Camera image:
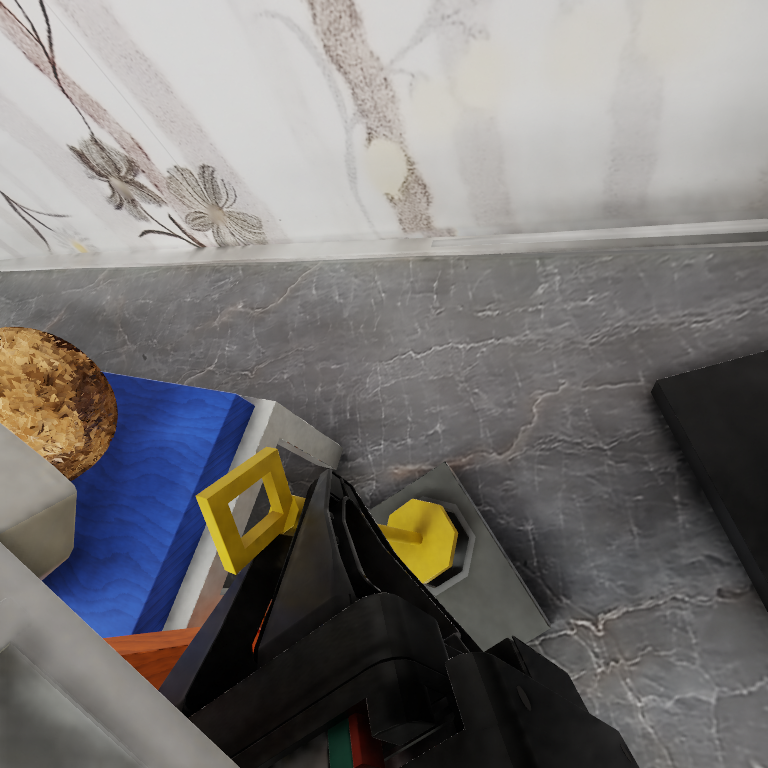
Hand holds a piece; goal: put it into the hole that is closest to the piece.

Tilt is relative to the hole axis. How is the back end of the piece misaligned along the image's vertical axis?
Tilted down
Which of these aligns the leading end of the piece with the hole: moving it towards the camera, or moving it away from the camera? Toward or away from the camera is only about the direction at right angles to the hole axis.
towards
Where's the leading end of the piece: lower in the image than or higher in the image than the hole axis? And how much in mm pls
higher, 0.3 mm
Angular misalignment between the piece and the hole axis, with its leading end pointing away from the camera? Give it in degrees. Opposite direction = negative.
-8
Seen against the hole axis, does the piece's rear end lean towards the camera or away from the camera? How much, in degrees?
away, 8°
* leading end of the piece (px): (421, 539)
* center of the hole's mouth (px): (428, 543)
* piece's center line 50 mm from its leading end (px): (373, 530)
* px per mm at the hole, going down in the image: 2.0
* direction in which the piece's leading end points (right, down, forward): [0.48, 0.38, 0.79]
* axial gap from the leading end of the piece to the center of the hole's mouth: 4.9 mm
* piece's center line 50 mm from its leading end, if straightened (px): (389, 527)
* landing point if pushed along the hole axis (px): (423, 540)
